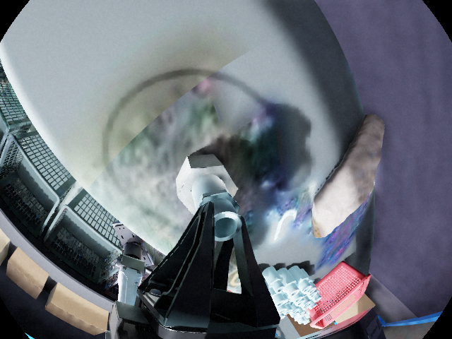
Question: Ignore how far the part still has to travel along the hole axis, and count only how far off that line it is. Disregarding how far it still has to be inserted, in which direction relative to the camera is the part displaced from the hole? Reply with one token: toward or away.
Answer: toward

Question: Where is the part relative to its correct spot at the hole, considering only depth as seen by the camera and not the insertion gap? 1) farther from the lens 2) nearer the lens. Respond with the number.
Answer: 2

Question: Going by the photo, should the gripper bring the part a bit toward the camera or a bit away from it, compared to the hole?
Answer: A bit away from the camera, 4.7 mm.
